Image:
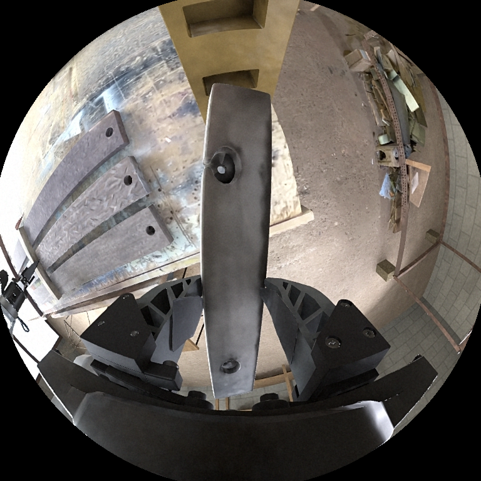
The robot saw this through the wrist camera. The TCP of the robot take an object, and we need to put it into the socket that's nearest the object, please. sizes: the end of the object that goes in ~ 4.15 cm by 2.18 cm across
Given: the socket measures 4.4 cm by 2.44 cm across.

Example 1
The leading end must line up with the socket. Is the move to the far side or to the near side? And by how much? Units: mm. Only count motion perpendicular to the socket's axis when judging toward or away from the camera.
3.9 mm to the far side
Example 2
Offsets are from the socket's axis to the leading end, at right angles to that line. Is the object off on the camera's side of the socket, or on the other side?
the camera's side
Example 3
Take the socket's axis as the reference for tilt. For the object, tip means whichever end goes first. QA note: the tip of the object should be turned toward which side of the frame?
Left
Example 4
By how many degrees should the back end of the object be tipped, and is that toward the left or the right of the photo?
14°, toward the right.
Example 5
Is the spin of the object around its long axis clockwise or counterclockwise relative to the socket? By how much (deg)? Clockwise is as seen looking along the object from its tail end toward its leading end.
16° clockwise
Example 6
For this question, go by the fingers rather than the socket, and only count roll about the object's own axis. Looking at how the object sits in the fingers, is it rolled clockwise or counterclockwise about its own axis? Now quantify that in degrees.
16° clockwise
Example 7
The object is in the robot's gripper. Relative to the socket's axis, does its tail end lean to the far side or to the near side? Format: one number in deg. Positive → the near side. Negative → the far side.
-2
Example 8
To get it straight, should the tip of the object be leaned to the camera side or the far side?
Lean it 2° to the far side.
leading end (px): (238, 93)
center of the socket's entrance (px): (231, 82)
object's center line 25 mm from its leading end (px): (237, 120)
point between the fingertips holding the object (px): (235, 286)
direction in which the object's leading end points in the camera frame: [0.02, -0.98, -0.18]
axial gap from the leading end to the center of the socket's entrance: 19.4 mm
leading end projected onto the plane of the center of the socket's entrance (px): (233, 78)
